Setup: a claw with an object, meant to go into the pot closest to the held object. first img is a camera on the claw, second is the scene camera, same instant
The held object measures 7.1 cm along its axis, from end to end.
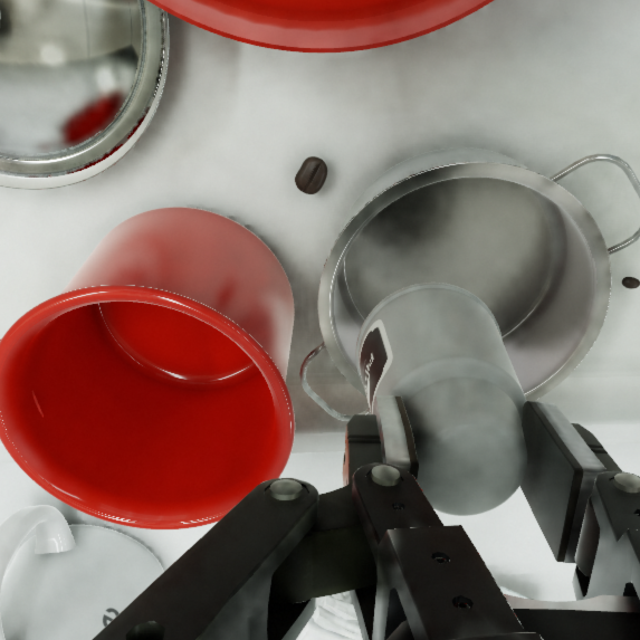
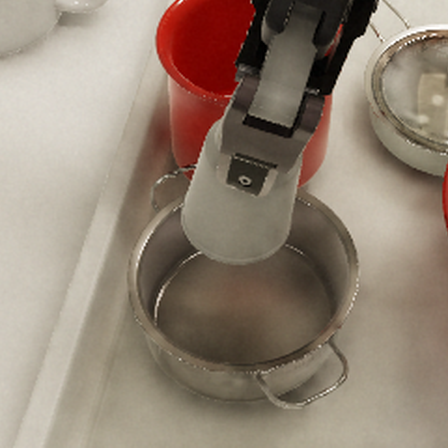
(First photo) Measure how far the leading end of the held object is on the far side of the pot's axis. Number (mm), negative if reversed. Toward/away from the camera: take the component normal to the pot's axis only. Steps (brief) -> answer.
The first photo: leading end at (428, 351), pot at (462, 308)
The second photo: leading end at (236, 217), pot at (245, 267)
Let g be the gap along the axis, d the offset away from the first photo's camera, and s the offset to the right in the first photo
s ≈ -14.5 mm
In the first photo it looks 10.0 mm out along the axis: 0.49 g + 0.87 d + 0.05 s = 10.0
In the second photo it looks 21.2 mm out along the axis: 0.55 g - 0.09 d - 0.83 s = 21.2
Solving: g = 17.1 mm, d = 2.7 mm
So: 2.7
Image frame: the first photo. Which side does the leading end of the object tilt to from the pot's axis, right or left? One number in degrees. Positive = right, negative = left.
-4
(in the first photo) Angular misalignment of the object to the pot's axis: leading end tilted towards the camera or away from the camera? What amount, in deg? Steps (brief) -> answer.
Leading end at (428, 351)
50 mm back along its center line: (454, 428)
If it were straight, that would be at (447, 451)
The difference has a component of 20.0 px towards the camera
At about 2.99 px/mm, that's 20.0 / 2.99 = 6.7 mm
Its rear end leans asin(6.7 / 50) = 8° that way, so its leading end points away from the camera
So: 8° away
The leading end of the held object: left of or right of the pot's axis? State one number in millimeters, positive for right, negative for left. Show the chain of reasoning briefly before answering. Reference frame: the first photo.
Leading end at (428, 351), pot at (462, 308)
Gap along the axis ≈ 17.0 mm
Pushed straight in, it lands at (423, 325)
Its miss has a component of 42.8 px left
Scale that way ≈ 2.96 px/mm
Offset = 42.8 / 2.96 = 14.5 mm
So: -14.5
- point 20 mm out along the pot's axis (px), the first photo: (472, 338)
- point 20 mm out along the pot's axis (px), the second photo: (246, 240)
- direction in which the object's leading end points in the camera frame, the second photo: [-0.27, 0.67, 0.69]
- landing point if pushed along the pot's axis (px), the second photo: (236, 240)
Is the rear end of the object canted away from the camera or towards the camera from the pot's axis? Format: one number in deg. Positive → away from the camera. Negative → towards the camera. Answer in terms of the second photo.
-3
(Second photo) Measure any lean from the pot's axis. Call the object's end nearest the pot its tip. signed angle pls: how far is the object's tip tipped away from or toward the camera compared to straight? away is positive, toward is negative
+3°
